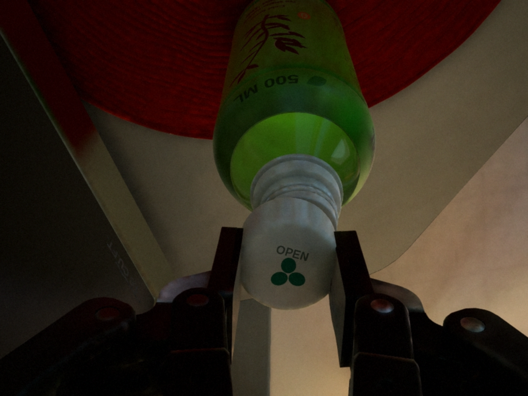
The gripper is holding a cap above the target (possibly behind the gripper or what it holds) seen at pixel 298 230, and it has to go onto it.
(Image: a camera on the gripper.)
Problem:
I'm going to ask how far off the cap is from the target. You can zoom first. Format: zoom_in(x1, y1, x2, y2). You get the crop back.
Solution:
zoom_in(210, 180, 380, 350)
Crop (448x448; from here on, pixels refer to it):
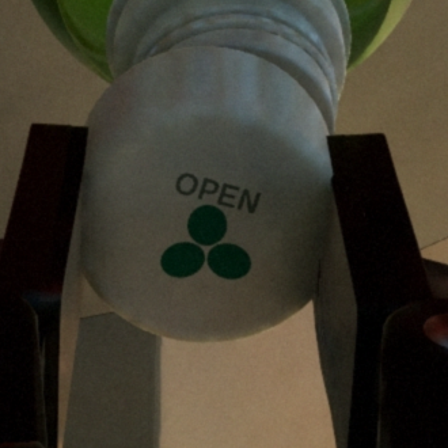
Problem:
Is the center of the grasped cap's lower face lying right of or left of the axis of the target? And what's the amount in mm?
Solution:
3 mm left
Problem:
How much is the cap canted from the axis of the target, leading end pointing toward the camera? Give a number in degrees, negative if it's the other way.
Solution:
-10
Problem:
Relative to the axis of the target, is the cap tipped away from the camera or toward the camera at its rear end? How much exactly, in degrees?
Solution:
10° toward
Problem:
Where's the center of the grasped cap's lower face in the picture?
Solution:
[204, 159]
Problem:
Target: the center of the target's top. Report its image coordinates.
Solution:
[232, 131]
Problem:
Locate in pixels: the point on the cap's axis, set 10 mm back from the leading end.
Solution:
[205, 199]
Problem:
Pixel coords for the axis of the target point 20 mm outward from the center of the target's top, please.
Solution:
[237, 238]
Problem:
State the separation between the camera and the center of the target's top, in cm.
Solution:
17.9 cm
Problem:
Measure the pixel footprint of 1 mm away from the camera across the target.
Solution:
6.7
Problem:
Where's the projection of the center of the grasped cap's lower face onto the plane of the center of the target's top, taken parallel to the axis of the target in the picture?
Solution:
[204, 132]
